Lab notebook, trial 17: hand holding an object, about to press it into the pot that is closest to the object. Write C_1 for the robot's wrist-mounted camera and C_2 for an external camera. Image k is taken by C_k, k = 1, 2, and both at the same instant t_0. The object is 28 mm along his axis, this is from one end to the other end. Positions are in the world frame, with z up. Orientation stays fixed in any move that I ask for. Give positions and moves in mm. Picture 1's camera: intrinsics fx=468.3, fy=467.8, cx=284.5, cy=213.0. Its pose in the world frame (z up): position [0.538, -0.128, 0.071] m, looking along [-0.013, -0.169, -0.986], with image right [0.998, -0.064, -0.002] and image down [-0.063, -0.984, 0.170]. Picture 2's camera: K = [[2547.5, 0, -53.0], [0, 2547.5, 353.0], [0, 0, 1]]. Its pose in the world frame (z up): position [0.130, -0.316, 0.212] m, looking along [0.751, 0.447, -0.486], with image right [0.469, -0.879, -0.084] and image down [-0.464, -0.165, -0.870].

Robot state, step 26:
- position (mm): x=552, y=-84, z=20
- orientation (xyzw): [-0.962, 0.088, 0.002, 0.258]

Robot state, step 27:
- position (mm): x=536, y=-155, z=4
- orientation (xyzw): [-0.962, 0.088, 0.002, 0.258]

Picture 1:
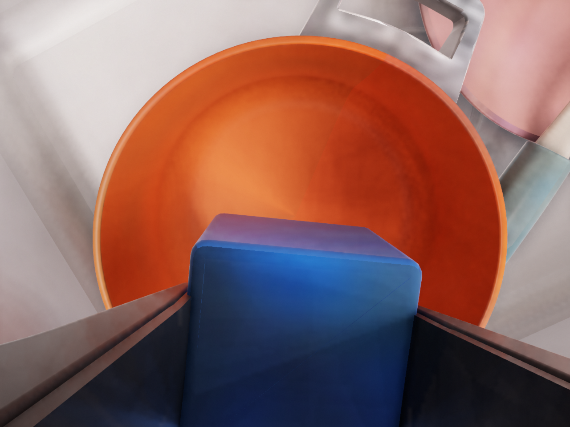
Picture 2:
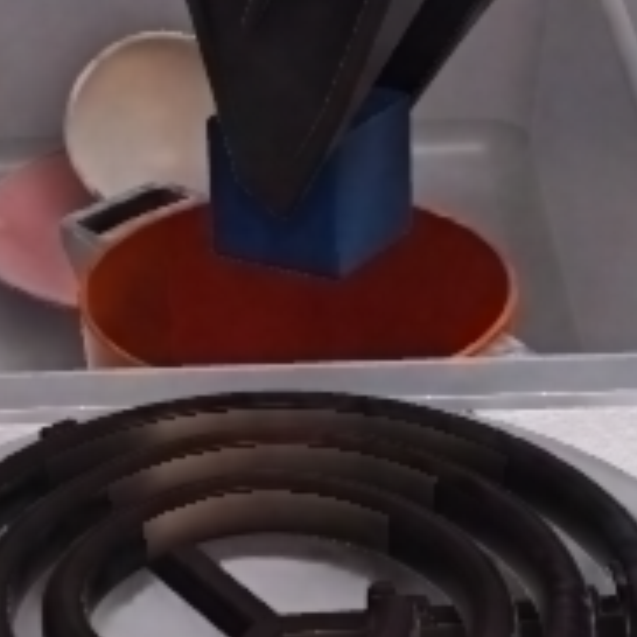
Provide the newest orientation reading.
[-0.962, 0.088, 0.002, 0.258]
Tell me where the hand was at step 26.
x=552, y=-84, z=20
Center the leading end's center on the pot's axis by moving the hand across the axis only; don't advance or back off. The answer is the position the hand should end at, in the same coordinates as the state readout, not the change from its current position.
x=539, y=-150, z=4
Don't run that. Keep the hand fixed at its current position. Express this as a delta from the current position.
x=0, y=0, z=0
